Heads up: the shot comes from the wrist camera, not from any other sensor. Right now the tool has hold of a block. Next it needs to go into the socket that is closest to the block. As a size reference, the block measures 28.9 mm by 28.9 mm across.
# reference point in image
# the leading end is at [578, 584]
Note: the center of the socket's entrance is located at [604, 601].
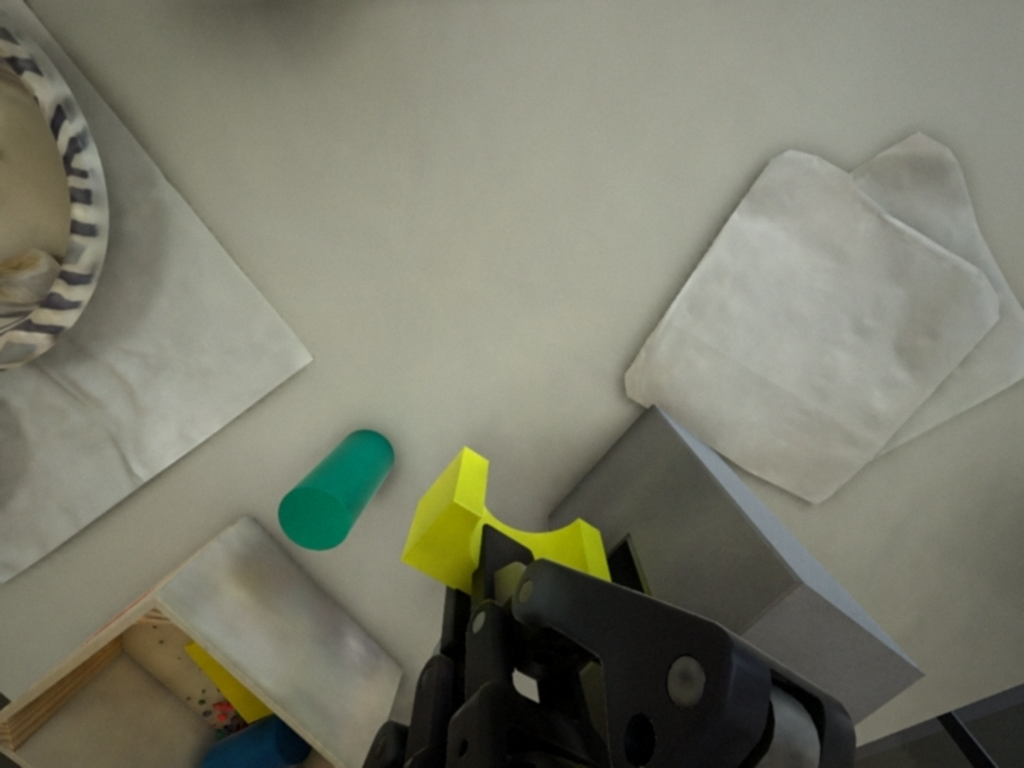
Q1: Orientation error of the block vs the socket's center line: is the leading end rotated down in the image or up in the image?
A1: Up

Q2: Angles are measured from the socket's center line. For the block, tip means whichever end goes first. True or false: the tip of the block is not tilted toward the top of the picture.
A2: False

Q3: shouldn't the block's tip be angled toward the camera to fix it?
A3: yes

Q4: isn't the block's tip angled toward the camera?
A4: no

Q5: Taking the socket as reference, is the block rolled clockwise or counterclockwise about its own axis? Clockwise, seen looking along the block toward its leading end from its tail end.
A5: Clockwise

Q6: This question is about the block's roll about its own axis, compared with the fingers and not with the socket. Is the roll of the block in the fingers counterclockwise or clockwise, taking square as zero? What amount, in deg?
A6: 7° clockwise

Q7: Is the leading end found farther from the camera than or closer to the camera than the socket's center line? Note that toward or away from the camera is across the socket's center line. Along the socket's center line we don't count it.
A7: Farther

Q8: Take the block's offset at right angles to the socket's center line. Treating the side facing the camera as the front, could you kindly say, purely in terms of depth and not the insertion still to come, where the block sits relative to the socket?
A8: Behind it
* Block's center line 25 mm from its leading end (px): [522, 551]
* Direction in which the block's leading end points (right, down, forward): [0.80, 0.55, 0.23]
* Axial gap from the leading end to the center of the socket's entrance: 6.7 mm
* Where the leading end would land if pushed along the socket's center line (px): [593, 594]
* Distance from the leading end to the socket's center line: 8.0 mm
